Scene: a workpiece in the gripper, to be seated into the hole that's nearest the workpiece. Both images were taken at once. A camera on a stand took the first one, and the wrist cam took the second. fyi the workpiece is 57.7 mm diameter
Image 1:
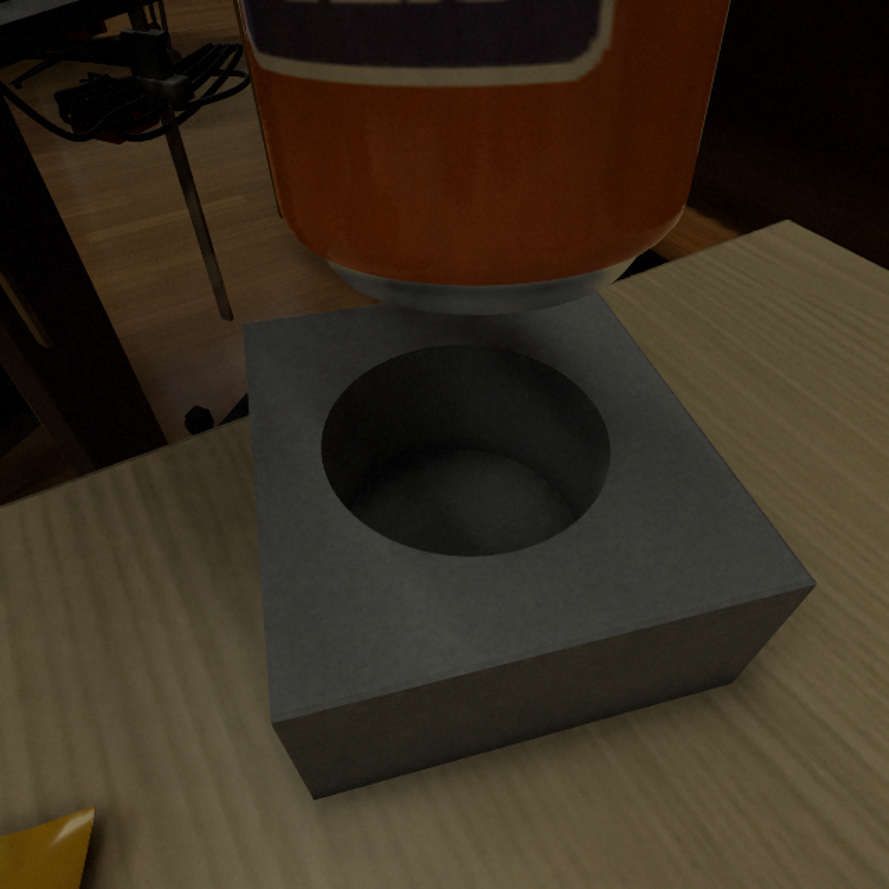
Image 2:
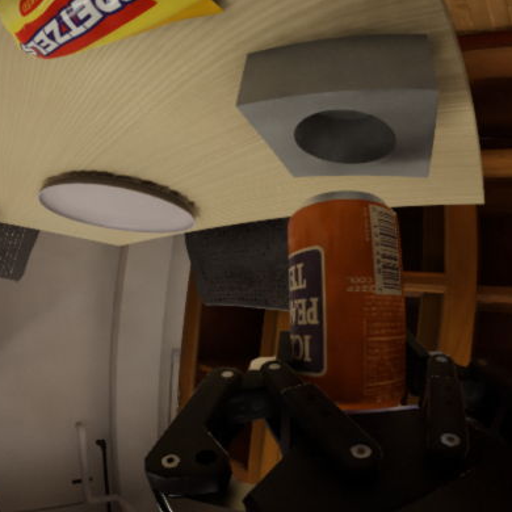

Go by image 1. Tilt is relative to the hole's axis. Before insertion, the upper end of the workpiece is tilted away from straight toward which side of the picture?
Left
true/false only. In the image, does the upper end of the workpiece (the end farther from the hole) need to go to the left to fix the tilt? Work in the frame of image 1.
false
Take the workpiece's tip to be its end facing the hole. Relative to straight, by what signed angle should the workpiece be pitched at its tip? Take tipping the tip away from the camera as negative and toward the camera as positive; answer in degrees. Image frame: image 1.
-7°
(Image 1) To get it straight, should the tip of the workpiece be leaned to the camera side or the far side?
Lean it 7° to the far side.
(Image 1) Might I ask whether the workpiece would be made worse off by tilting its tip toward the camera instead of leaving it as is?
Yes
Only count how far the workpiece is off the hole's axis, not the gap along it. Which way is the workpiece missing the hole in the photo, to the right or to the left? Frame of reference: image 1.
It's missing it to the right.
